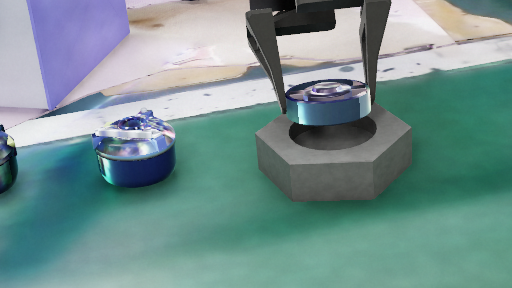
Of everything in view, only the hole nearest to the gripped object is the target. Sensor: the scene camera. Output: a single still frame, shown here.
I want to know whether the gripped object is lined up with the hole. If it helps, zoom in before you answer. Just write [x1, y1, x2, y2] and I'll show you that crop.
[230, 50, 380, 200]
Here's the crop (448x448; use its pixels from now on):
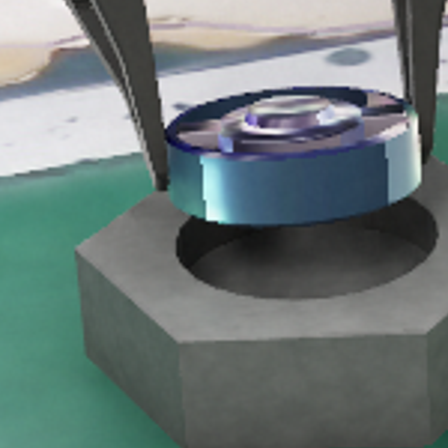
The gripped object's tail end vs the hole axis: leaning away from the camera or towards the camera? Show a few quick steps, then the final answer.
Leading end at (294, 190)
20 mm back along its center line: (289, 116)
If it were straight, that would be at (290, 120)
The difference has a component of 5.2 px away from the camera
At about 1.64 px/mm, that's 5.2 / 1.64 = 3.2 mm
Its tail end leans asin(3.2 / 20) = 9° that way, so its leading end points towards the camera
So: Away
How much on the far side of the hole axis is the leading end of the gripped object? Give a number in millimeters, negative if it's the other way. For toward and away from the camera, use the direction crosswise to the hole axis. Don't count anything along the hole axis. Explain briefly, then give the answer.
Leading end at (294, 190), hole at (306, 237)
Gap along the axis ≈ 10.3 mm
Pushed straight in, it lands at (296, 226)
Its miss has a component of 12.0 px away from the camera
Scale that way ≈ 1.75 px/mm
Offset = 12.0 / 1.75 = 6.9 mm
So: 6.9
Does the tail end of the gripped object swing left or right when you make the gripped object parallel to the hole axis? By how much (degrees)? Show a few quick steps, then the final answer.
Leading end at (294, 190)
20 mm back along its center line: (289, 116)
If it were straight, that would be at (290, 120)
The difference has a component of 1.0 px left
At about 3.92 px/mm, that's 1.0 / 3.92 = 0.3 mm
Its tail end leans asin(0.3 / 20) = 1° that way, so its leading end points right
So: Right, 1°
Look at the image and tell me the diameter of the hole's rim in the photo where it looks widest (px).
263 px
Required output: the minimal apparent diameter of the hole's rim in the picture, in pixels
119 px
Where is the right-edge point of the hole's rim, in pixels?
(438, 229)
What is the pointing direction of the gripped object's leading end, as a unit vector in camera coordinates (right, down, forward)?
[0.10, 0.94, 0.32]
